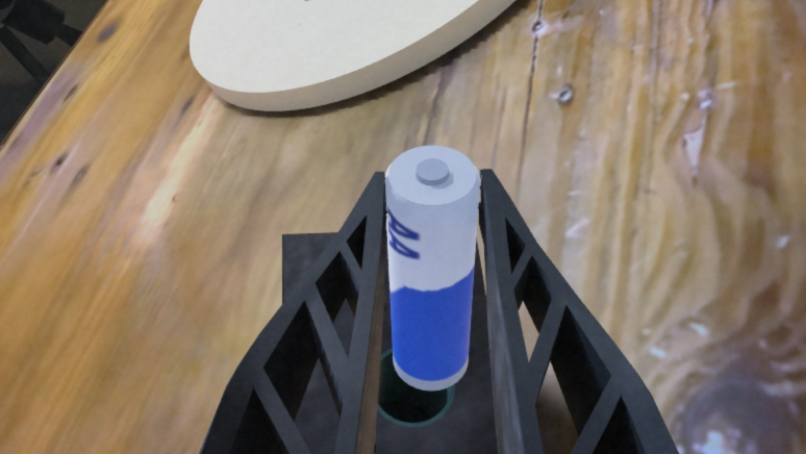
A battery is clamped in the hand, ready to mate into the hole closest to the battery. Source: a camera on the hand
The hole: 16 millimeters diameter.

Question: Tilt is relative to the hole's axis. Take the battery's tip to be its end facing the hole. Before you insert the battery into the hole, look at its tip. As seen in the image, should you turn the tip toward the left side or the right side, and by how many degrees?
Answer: The left side, 7 degrees

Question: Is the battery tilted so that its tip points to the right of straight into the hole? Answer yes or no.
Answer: yes

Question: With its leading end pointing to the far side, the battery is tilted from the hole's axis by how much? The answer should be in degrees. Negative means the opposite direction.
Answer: -9

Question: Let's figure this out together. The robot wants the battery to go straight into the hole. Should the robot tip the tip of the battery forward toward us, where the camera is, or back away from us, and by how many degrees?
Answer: Back away from us, 9 degrees.

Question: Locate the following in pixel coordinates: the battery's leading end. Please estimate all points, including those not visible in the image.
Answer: (430, 361)

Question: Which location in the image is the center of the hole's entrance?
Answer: (411, 384)

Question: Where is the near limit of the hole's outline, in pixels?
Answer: (403, 421)

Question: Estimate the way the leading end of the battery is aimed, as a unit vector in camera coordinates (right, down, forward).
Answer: [0.03, 0.72, 0.69]

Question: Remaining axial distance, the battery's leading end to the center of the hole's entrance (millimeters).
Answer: 12.2 mm

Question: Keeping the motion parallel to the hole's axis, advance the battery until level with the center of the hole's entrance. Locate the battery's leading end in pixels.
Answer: (424, 385)

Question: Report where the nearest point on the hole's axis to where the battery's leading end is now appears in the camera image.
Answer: (416, 359)

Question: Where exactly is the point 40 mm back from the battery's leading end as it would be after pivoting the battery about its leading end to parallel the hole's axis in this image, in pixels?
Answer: (455, 252)
